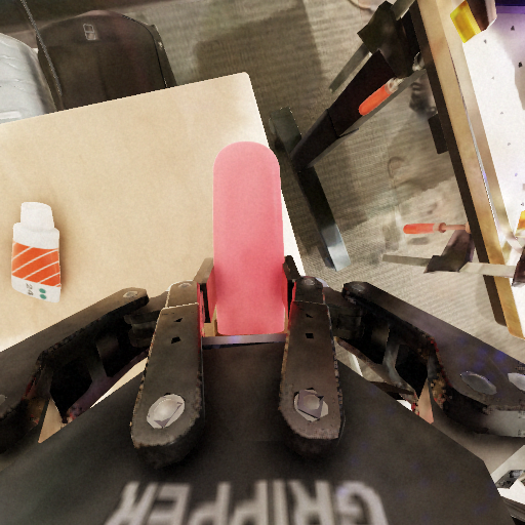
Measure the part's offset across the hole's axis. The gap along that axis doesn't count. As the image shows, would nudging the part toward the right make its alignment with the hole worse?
Yes
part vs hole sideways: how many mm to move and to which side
2.1 mm, left
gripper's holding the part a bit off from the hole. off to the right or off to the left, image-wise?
to the right
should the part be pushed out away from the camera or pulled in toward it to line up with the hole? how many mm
pushed out away from the camera, 1.9 mm
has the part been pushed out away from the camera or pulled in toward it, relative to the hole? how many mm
pulled in toward the camera, 1.9 mm
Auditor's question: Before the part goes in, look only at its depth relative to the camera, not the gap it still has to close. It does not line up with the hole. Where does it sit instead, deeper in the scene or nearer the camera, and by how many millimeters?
Nearer the camera, 1.9 mm
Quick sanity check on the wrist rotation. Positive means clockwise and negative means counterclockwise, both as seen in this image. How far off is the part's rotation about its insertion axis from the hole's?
8°
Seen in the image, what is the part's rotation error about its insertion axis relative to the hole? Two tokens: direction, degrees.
clockwise 8
